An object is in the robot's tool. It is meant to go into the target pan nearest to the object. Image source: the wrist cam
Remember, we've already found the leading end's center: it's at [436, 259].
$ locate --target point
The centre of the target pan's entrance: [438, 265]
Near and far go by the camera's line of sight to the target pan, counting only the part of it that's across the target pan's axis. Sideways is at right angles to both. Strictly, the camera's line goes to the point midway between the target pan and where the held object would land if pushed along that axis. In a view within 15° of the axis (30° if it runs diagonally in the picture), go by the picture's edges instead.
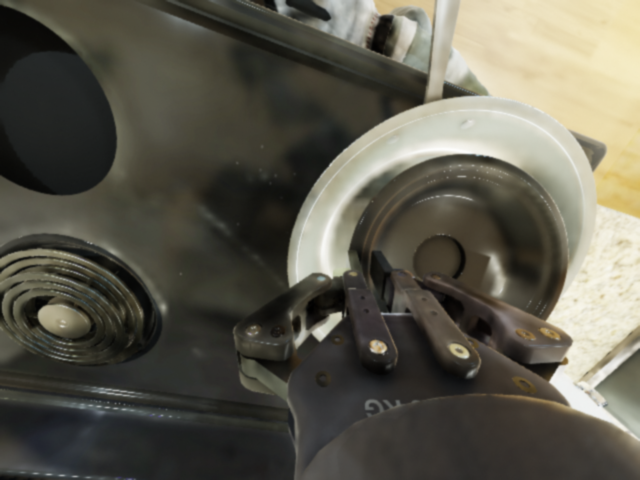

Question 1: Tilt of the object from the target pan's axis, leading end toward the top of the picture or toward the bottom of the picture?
Down
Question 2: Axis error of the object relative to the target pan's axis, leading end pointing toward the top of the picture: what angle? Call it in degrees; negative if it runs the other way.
-13
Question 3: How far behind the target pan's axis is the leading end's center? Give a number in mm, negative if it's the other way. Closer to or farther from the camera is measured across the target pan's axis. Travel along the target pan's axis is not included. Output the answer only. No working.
-20.7
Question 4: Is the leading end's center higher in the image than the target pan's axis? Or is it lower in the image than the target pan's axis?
Higher
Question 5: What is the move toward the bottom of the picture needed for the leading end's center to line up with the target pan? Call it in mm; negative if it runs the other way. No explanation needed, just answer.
2.8
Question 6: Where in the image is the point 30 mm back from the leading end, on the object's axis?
[457, 267]
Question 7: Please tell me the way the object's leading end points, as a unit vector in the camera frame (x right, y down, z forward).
[-0.05, -0.11, 0.99]
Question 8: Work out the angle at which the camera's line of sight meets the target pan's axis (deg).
41 deg
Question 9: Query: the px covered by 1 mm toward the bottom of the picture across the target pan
1.0
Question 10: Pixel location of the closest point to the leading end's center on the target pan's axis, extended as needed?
[447, 273]
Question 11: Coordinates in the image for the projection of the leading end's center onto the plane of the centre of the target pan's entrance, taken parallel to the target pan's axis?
[427, 252]
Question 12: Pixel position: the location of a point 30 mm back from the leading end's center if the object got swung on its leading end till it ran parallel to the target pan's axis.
[455, 276]
